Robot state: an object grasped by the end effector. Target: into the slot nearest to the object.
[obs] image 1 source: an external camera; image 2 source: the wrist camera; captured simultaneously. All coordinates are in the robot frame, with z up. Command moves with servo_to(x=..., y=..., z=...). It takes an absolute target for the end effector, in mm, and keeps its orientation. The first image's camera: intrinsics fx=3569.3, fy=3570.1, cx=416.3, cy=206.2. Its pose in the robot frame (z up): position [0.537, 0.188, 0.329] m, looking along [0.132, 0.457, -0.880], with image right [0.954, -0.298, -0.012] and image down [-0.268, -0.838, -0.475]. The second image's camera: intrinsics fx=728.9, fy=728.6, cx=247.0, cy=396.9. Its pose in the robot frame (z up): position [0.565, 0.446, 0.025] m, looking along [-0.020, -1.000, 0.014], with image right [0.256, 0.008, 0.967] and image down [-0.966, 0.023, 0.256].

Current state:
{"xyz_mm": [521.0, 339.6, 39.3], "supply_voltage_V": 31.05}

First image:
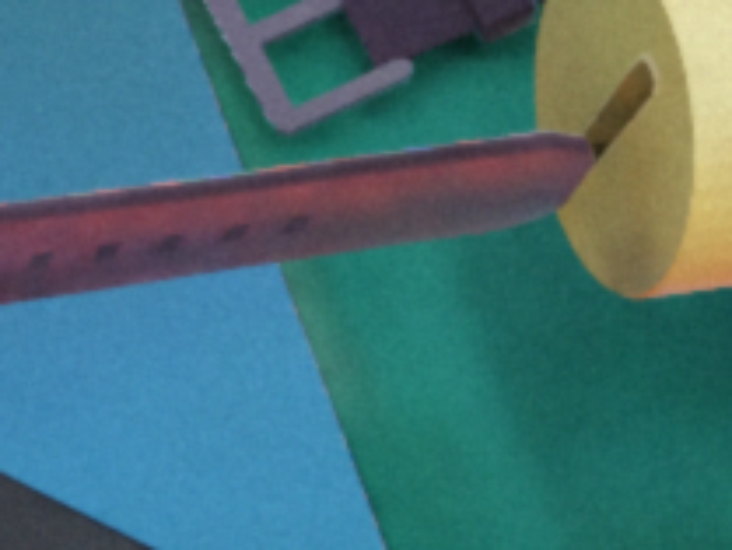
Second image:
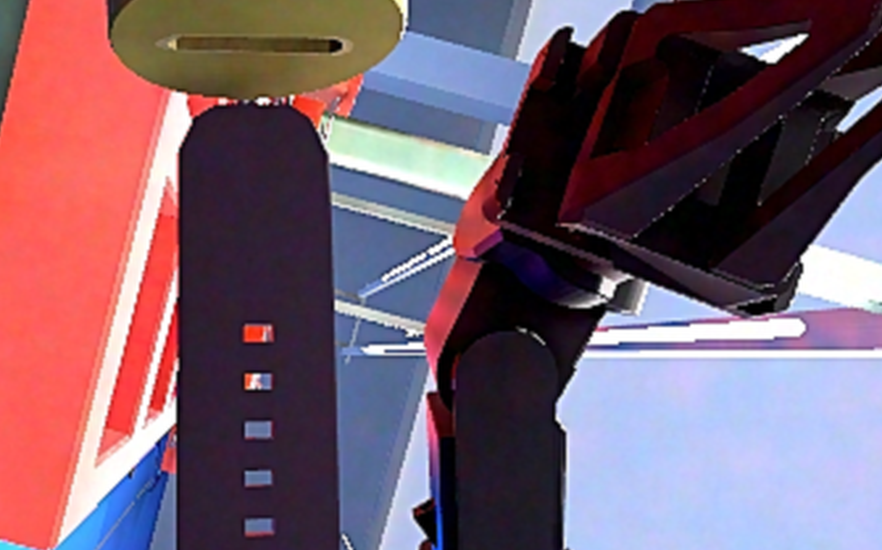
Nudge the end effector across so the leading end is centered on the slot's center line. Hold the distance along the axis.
servo_to(x=521.2, y=345.2, z=40.0)

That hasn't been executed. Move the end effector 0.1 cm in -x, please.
servo_to(x=520.0, y=339.6, z=39.3)
